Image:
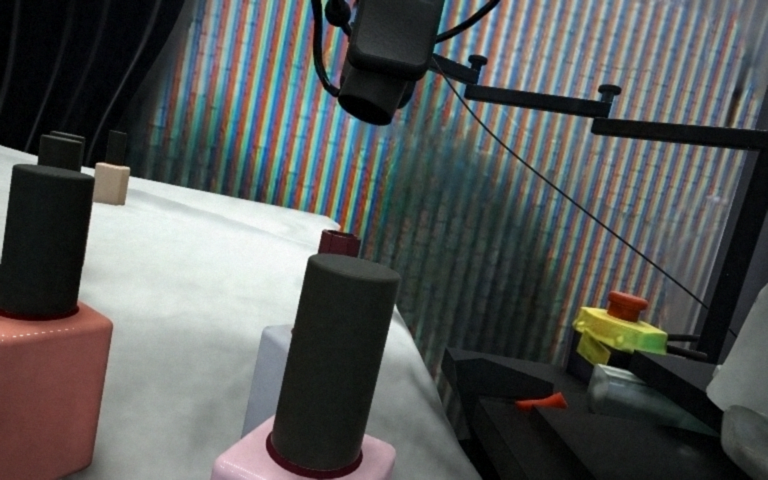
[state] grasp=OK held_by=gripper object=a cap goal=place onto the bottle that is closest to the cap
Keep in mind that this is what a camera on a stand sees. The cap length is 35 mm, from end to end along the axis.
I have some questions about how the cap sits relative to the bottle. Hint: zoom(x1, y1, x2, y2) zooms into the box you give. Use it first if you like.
zoom(230, 0, 480, 250)
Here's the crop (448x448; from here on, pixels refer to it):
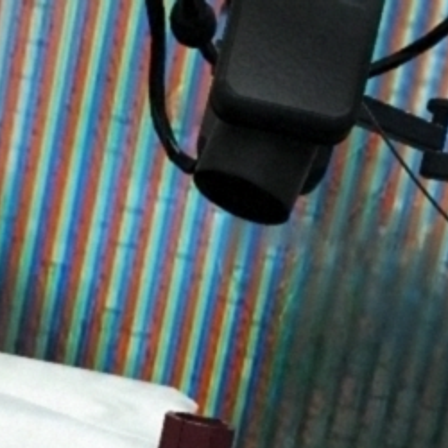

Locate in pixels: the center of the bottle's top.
(202, 420)

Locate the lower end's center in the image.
(240, 199)

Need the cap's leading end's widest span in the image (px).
105 px

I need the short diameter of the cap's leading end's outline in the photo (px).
37 px

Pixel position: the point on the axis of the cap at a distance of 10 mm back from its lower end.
(263, 145)

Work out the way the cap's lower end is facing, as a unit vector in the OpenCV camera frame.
[-0.37, 0.92, -0.13]

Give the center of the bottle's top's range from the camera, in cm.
14.5 cm

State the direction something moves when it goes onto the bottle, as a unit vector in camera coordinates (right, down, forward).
[-0.22, 0.97, 0.13]

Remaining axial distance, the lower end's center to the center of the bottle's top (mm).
37 mm

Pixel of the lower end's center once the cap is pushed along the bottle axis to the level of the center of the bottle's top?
(193, 419)

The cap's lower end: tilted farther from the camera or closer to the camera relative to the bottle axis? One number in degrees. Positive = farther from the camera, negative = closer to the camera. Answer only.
-14

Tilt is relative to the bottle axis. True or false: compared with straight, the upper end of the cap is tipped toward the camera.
False

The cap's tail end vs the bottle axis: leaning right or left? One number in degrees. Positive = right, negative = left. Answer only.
10

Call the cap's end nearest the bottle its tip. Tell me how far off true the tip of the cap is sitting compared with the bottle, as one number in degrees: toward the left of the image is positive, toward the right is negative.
10°

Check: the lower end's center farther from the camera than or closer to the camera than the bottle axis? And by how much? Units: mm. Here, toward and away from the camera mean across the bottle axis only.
Hard to tell from this view: probably between 9 mm closer and 1 mm farther. A closer look or another angle would help.
